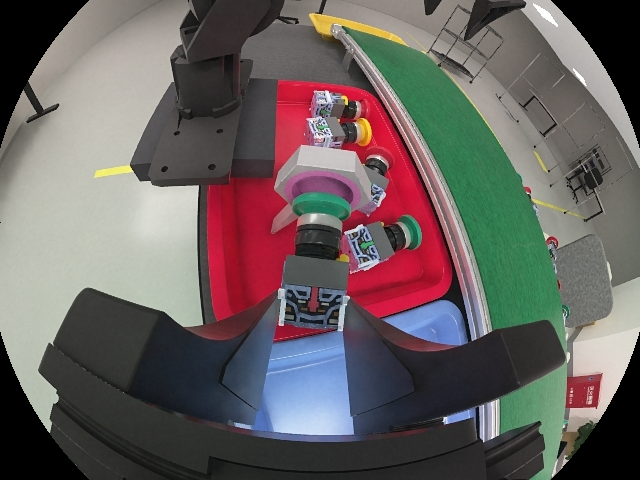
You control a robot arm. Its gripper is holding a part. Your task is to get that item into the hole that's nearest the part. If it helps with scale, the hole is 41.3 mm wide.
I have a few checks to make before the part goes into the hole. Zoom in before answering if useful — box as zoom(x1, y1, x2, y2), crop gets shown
zoom(210, 120, 460, 370)
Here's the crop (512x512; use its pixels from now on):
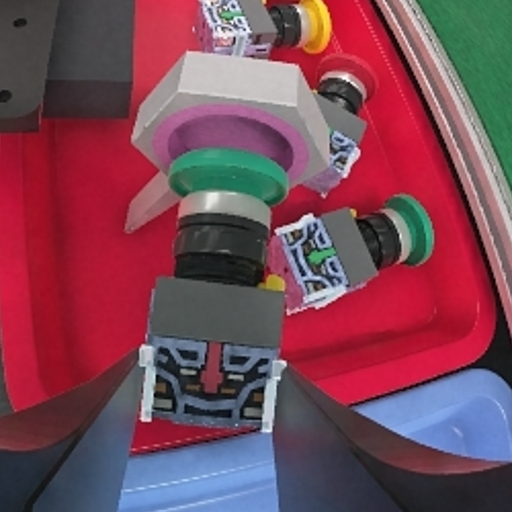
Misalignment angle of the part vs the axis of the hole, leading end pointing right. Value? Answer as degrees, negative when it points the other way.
-1
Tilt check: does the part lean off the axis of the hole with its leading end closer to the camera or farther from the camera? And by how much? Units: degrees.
closer, 8°
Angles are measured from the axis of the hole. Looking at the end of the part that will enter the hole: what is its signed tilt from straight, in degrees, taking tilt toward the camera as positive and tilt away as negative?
8°
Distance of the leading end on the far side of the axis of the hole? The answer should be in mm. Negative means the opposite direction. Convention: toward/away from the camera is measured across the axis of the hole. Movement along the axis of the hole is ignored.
3
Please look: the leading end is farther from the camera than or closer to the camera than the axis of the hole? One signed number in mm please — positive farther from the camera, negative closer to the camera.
3
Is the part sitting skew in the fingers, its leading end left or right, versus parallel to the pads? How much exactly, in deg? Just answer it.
right, 1°
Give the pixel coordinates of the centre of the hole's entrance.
(230, 154)
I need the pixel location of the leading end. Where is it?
(229, 167)
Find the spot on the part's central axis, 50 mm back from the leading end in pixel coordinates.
(213, 321)
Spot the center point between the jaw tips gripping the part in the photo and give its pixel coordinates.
(205, 364)
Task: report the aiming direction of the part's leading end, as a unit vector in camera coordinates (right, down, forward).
[0.10, -0.96, 0.25]
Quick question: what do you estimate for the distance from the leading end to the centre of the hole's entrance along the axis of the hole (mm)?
3 mm
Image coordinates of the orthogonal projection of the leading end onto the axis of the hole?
(229, 162)
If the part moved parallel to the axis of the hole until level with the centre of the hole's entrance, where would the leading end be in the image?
(230, 160)
